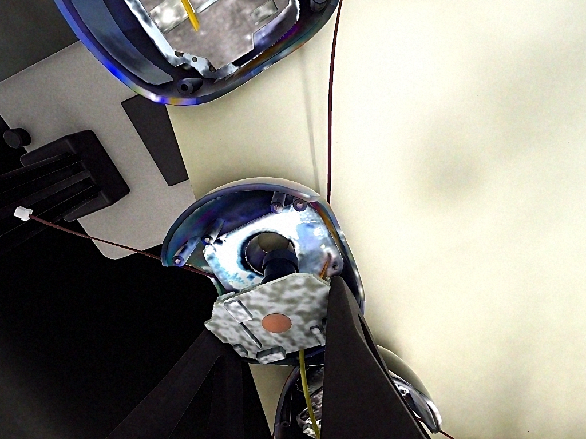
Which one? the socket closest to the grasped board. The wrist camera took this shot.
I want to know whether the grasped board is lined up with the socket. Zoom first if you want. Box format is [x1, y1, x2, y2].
[200, 220, 350, 370]
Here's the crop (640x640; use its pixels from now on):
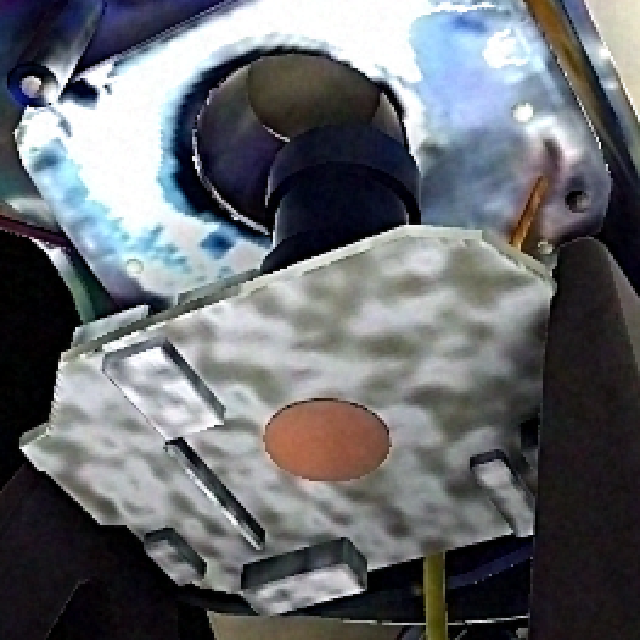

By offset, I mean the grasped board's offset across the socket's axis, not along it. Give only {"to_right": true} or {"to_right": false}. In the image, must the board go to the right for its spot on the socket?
{"to_right": false}

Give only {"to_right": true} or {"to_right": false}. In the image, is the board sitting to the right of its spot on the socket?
{"to_right": true}

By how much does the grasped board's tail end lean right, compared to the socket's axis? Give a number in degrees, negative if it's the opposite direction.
3

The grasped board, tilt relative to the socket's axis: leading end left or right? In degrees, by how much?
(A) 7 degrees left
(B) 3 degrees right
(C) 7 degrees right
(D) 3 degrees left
D

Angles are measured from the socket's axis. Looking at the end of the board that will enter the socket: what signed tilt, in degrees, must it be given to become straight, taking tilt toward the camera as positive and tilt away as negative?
-9°

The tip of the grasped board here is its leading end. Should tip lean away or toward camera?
away

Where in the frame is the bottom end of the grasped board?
(345, 178)

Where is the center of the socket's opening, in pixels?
(300, 151)

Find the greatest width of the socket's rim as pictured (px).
217 px

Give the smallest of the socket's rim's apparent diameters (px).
184 px

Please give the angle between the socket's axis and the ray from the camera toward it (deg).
32 degrees

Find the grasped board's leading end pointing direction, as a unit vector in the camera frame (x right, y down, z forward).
[0.02, -0.57, 0.82]

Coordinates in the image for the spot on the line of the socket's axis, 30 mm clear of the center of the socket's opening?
(264, 325)

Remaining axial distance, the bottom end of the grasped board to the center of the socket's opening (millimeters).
5.2 mm

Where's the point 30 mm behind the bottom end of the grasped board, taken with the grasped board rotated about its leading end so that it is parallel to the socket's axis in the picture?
(318, 366)

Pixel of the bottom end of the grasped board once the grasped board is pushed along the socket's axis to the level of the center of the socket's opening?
(349, 153)

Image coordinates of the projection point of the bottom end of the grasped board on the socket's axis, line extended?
(295, 176)
